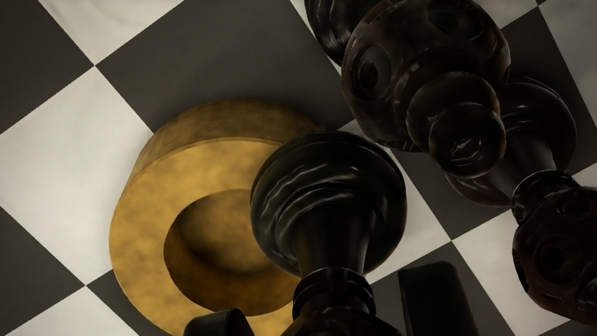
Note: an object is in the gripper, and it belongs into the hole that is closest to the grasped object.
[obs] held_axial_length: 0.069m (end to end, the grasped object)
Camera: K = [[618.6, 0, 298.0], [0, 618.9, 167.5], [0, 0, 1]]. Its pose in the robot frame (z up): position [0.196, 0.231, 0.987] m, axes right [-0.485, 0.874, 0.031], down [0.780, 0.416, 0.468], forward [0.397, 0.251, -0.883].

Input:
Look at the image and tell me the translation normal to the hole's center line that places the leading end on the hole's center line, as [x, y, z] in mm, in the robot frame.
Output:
[21.0, -7.6, 0.0]
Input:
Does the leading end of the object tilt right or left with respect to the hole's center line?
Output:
Right
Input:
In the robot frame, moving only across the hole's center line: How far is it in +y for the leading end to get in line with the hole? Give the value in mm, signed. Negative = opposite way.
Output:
-7.6
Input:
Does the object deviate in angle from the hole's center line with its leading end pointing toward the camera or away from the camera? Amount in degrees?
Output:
4° toward
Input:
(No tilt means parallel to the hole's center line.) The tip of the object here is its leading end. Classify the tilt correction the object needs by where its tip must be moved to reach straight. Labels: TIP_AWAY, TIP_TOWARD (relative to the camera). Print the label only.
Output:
TIP_AWAY
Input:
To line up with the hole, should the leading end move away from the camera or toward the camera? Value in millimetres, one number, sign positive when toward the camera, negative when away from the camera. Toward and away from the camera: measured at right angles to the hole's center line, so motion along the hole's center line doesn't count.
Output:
-14.7
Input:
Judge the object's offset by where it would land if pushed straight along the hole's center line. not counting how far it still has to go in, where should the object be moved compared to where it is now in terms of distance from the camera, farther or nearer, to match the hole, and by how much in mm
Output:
farther, 14.7 mm
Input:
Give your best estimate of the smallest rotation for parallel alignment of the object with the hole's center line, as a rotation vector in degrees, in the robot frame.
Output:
[1, -5, 0]
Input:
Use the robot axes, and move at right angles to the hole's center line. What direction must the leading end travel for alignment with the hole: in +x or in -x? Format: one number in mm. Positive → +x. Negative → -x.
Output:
21.0
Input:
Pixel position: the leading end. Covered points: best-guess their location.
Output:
x=328, y=196
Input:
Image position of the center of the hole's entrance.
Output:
x=240, y=256
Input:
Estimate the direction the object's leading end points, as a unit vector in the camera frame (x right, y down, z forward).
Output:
[0.00, -0.53, 0.85]
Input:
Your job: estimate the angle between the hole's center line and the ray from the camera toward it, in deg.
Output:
36
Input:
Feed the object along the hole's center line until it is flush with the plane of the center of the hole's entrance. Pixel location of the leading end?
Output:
x=327, y=190
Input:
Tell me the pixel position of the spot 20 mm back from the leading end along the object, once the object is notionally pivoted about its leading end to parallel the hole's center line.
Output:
x=337, y=262
